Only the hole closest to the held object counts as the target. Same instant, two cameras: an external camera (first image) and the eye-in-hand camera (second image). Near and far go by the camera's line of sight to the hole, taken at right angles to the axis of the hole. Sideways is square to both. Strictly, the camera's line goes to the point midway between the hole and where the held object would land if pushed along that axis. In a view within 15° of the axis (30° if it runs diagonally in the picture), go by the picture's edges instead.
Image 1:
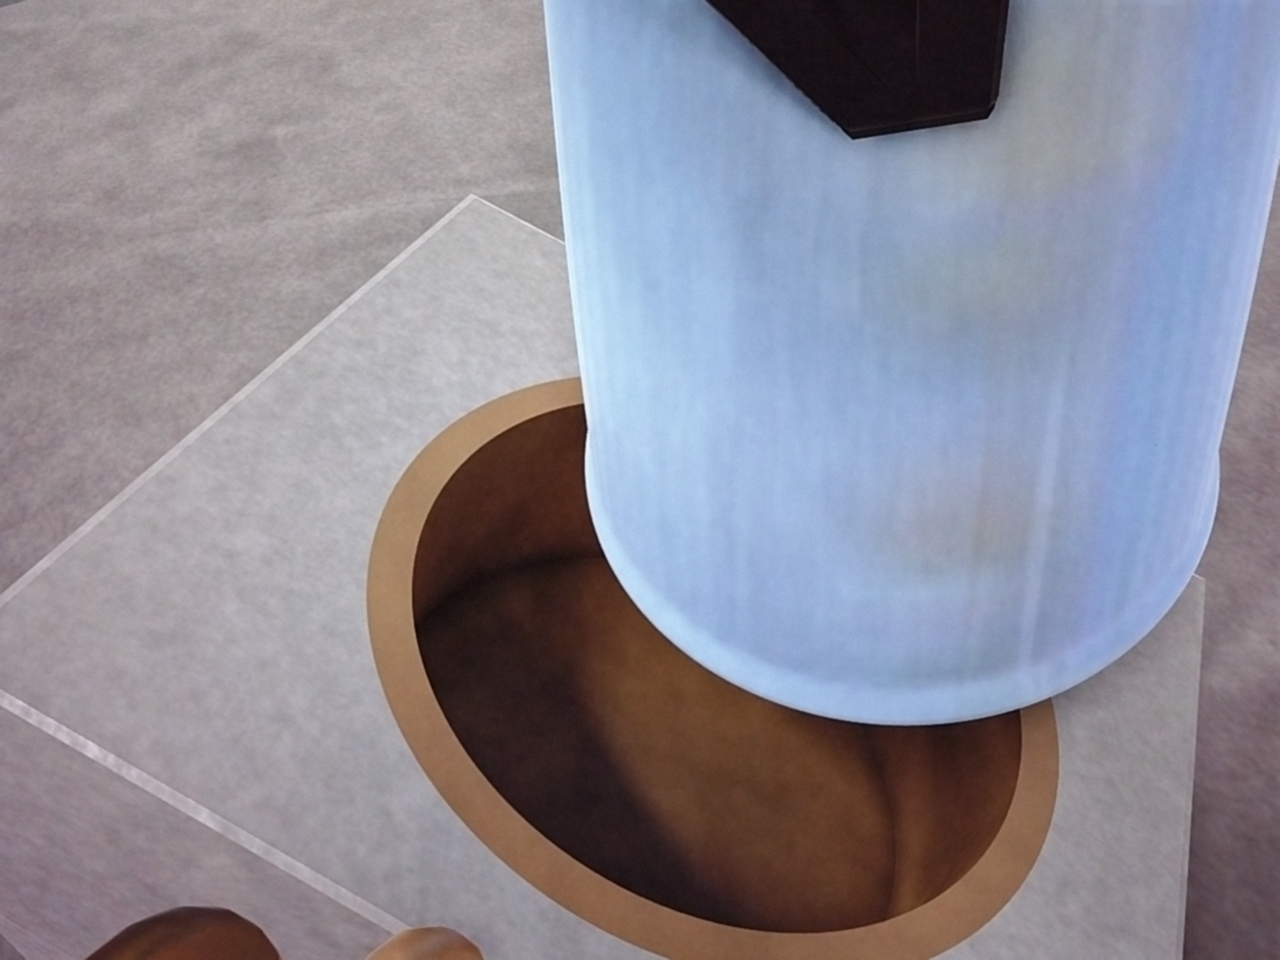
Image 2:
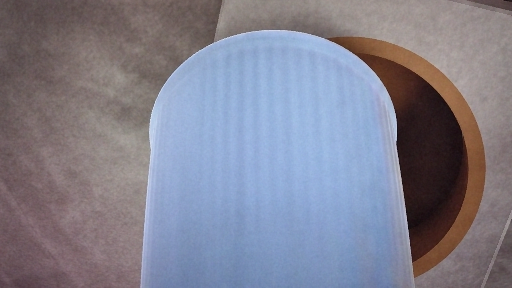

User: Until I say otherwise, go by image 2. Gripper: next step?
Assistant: Tilt the held object's rear end 15 degrees left and 23 degrees up in the image, pivoting on its leading end. Move the held object 22 mm right and 13 mm down in the image. Then push it straight in.
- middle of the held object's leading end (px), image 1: [888, 438]
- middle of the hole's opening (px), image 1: [730, 622]
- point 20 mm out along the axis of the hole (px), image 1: [788, 526]
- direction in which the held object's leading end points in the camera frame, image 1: [0.14, 0.55, 0.83]
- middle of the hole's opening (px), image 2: [345, 168]
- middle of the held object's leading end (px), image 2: [272, 142]
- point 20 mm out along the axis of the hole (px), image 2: [337, 183]
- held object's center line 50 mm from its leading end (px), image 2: [275, 250]
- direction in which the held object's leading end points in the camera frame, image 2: [0.01, -0.59, 0.81]
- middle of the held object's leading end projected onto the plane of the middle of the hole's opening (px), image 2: [287, 131]
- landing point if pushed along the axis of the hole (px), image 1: [826, 536]
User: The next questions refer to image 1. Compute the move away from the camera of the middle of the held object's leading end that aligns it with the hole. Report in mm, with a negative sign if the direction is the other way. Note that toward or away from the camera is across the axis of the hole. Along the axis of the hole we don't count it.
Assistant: -25
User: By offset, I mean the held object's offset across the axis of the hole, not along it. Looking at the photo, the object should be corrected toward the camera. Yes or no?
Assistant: Yes
